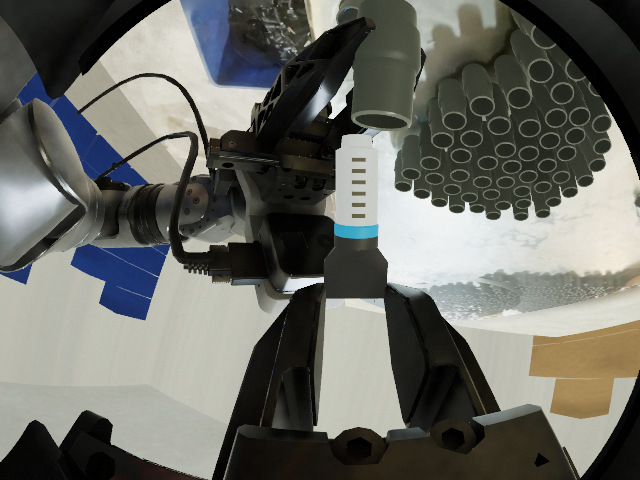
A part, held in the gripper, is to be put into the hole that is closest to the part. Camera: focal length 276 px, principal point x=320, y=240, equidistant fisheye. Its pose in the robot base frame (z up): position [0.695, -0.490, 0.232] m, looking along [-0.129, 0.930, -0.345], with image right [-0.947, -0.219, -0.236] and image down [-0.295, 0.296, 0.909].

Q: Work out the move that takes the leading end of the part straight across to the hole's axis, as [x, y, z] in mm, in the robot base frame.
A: [-7.5, -2.3, -0.6]
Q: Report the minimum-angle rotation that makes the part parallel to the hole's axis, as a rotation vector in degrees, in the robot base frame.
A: [3, 6, -2]
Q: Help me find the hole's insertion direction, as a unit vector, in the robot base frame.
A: [0.21, -0.45, -0.86]
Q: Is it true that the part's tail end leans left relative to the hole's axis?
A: no
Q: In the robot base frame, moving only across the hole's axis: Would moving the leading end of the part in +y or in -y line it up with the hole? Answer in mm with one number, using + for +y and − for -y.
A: -2
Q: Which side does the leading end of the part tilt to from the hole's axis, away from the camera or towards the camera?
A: towards
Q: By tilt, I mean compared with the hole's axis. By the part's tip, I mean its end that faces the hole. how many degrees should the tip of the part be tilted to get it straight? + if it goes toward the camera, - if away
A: -4.8°
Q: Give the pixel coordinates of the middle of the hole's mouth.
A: x=381, y=123
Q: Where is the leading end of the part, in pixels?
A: x=356, y=136
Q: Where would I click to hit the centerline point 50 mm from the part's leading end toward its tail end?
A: x=355, y=276
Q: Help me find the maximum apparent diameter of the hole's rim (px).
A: 54 px
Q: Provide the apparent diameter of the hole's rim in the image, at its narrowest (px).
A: 15 px
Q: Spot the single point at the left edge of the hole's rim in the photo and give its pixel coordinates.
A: x=354, y=120
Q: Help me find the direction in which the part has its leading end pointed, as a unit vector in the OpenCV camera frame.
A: [-0.01, -0.98, -0.22]
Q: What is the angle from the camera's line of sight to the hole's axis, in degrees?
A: 73.3 degrees
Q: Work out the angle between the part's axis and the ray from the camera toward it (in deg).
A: 81.2 degrees
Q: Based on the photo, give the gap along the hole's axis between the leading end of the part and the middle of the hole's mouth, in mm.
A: 6 mm
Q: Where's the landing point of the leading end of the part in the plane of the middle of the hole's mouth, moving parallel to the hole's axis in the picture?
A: x=358, y=120
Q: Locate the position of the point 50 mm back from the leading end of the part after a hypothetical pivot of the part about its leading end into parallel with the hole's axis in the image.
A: x=341, y=279
